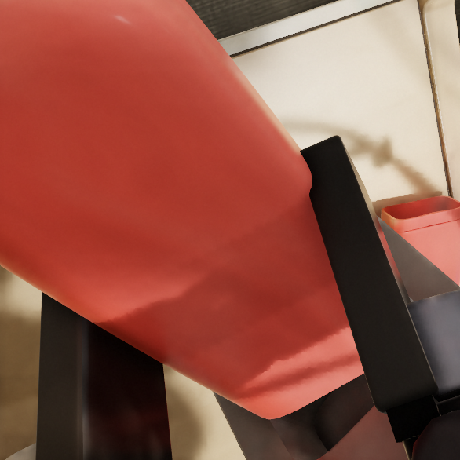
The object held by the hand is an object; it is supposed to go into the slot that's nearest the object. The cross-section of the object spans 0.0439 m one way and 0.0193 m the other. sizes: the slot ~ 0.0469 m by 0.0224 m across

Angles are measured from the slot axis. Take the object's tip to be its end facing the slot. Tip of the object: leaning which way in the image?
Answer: Left

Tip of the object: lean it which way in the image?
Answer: Right

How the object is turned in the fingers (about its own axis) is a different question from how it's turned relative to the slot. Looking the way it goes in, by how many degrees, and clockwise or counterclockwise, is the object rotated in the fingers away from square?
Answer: It's rotated 8.5° counterclockwise away from square.

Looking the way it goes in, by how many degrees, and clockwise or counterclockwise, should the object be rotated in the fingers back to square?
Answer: It should be rotated 8.5° clockwise back to square.

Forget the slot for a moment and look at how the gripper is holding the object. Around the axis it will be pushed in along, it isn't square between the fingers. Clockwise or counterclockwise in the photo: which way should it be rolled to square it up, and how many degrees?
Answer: clockwise, 8.5 degrees

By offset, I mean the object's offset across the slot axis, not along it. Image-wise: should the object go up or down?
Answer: Down

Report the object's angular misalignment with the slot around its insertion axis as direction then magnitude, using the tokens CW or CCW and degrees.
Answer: CW 14.4

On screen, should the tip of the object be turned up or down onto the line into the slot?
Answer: up

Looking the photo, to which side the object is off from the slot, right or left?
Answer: Left

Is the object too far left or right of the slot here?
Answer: left
